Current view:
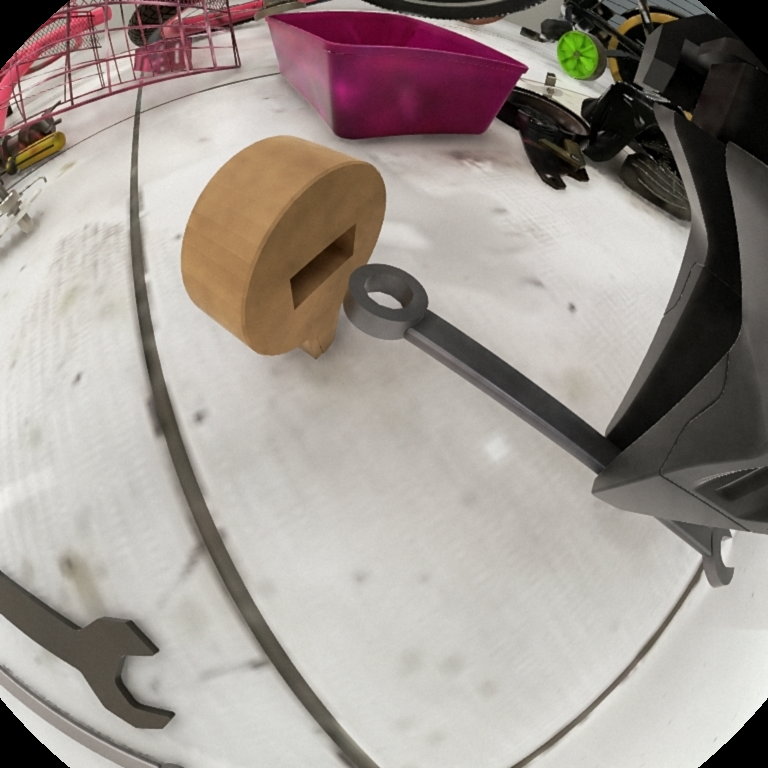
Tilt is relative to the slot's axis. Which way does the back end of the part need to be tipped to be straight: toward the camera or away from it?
The back end needs to be tipped toward the camera.
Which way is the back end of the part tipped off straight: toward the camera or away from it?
The back end is tipped away from the camera.
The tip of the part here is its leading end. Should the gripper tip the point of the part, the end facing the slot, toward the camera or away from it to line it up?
Away from it
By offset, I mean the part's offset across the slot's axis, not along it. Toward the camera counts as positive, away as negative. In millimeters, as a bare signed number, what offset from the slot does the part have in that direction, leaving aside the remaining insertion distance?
2.5
